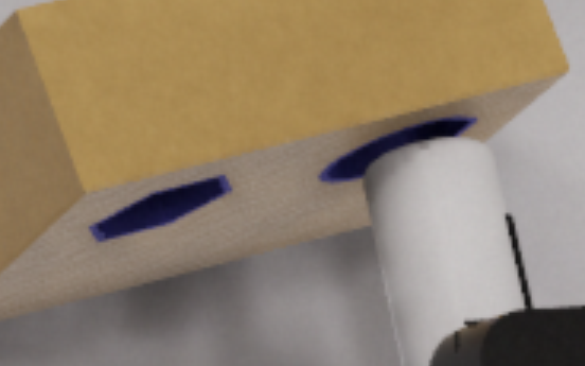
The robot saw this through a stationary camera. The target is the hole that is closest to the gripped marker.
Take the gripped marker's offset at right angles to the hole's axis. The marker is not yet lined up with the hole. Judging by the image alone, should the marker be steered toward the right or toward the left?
Toward the left
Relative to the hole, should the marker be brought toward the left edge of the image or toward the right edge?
It should be brought toward the left edge.
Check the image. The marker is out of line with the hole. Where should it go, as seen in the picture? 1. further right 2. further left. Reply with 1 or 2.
2
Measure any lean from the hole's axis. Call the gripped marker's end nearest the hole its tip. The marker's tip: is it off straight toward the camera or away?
Away, by 6°.
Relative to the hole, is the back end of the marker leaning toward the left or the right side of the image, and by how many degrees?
Toward the left side, 8 degrees
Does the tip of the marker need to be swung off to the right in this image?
No.
